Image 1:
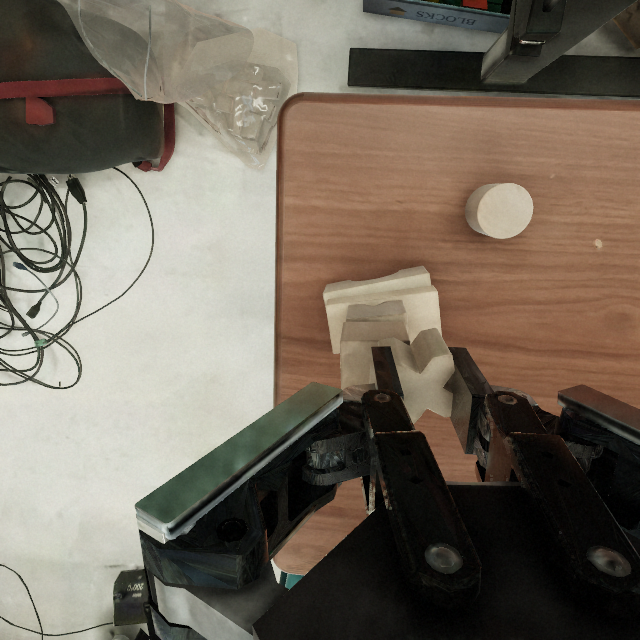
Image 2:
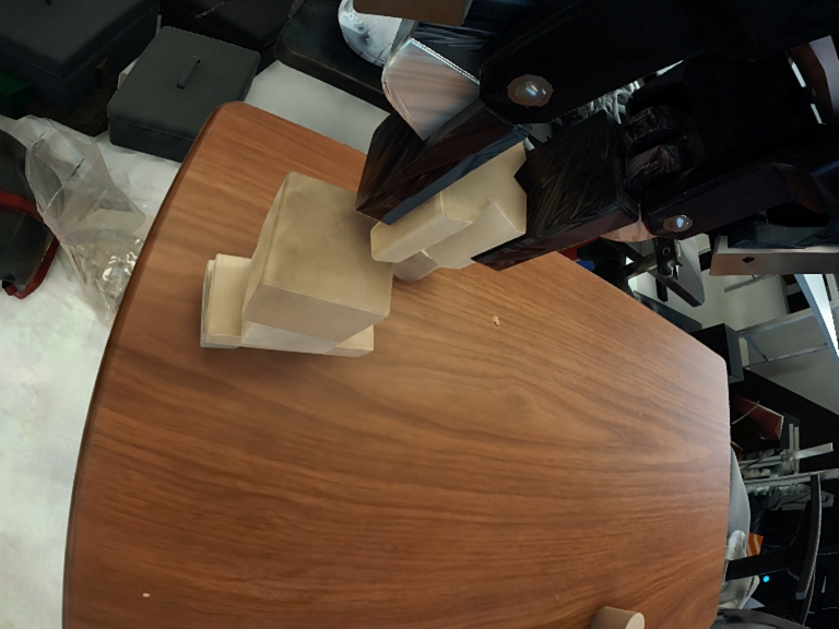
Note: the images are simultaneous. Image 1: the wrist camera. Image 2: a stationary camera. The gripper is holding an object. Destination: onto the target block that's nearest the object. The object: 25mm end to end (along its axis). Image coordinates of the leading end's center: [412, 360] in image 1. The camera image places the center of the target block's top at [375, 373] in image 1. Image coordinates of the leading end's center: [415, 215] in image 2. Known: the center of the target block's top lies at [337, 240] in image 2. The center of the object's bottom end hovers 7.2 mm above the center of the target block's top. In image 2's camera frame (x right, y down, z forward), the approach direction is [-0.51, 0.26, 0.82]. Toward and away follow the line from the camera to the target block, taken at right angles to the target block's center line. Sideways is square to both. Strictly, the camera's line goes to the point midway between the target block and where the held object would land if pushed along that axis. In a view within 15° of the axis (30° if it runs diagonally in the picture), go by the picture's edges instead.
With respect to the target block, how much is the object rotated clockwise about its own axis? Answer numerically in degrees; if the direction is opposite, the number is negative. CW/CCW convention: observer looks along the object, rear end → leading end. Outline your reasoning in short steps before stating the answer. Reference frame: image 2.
Across its leading end, its midline runs from [411, 169] to [419, 265]
Matched to the target block, that would run from [420, 172] to [408, 263]
So it's rolled about 13° anticlockwise
So: -13
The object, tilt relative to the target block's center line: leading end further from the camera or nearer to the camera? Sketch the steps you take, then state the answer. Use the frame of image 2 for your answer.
Leading end at [415, 215]
20 mm back along its center line: [471, 178]
If it were straight, that would be at [467, 170]
The difference has a component of 2.6 px nearer to the camera
At about 3.22 px/mm, that's 2.6 / 3.22 = 0.8 mm
Its rear end leans asin(0.8 / 20) = 2° that way, so its leading end points further from the camera
So: Further
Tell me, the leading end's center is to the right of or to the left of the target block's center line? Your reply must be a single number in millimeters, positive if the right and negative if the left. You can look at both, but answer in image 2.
+8.2
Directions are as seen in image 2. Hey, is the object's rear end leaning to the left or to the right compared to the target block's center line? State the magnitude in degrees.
Right, 5°
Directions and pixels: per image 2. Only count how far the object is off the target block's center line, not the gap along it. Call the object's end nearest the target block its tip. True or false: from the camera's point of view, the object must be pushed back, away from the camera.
False
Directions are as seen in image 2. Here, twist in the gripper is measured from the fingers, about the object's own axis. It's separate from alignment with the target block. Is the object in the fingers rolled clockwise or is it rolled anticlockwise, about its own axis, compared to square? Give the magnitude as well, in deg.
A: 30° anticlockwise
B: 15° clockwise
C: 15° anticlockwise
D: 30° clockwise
C
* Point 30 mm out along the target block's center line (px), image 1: [376, 405]
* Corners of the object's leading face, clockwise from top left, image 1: [377, 340], [437, 326], [447, 380], [389, 393]
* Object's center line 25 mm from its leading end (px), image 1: [423, 391]
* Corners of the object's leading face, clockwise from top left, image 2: [366, 159], [450, 179], [461, 270], [371, 260]
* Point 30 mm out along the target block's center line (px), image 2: [404, 166]
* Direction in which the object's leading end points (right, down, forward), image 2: [-0.55, 0.18, 0.82]
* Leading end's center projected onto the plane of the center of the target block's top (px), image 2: [400, 228]
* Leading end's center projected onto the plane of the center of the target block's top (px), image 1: [411, 354]
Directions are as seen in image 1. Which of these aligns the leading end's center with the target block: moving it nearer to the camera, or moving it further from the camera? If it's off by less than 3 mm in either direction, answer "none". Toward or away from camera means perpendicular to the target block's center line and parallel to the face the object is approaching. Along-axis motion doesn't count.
Further
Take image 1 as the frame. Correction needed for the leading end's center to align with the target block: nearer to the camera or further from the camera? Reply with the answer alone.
Further
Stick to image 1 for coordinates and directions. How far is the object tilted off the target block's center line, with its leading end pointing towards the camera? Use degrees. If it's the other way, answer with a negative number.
+5
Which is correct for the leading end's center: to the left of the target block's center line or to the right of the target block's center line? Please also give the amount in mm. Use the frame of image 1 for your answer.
Right, 15.9 mm
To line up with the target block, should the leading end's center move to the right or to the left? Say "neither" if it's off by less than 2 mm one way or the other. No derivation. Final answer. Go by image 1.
Left
